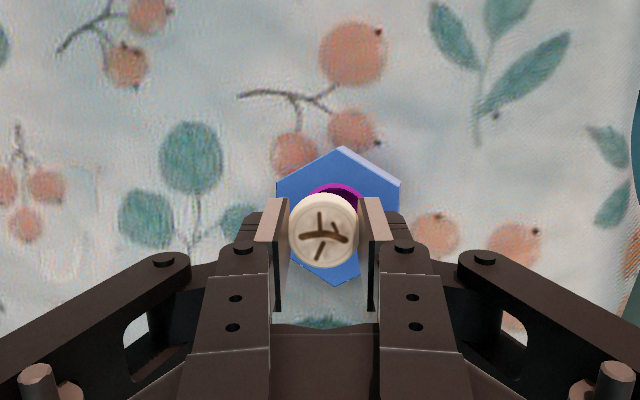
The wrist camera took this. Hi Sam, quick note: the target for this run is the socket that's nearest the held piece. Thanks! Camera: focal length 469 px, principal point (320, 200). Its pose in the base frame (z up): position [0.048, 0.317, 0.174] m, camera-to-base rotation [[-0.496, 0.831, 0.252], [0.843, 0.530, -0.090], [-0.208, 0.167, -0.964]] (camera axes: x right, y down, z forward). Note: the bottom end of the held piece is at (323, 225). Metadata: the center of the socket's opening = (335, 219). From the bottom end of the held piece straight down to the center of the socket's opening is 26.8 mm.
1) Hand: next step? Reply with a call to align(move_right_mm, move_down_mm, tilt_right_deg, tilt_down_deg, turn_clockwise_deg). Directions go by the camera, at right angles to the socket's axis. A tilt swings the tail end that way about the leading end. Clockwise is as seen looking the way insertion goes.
align(-0.7, 3.5, -11, -5, 0)
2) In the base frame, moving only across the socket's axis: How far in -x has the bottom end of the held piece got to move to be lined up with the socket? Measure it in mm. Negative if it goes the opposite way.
-3.4
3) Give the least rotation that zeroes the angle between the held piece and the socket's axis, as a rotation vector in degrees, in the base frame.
[12, 2, 0]
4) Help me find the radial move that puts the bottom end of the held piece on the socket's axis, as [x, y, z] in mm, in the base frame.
[3.4, 1.2, 0.0]
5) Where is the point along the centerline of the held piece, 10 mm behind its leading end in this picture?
(323, 234)
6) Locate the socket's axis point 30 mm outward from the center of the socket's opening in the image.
(320, 237)
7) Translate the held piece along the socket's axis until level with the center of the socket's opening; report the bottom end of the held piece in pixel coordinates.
(336, 211)
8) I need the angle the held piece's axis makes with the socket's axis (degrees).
12.3°
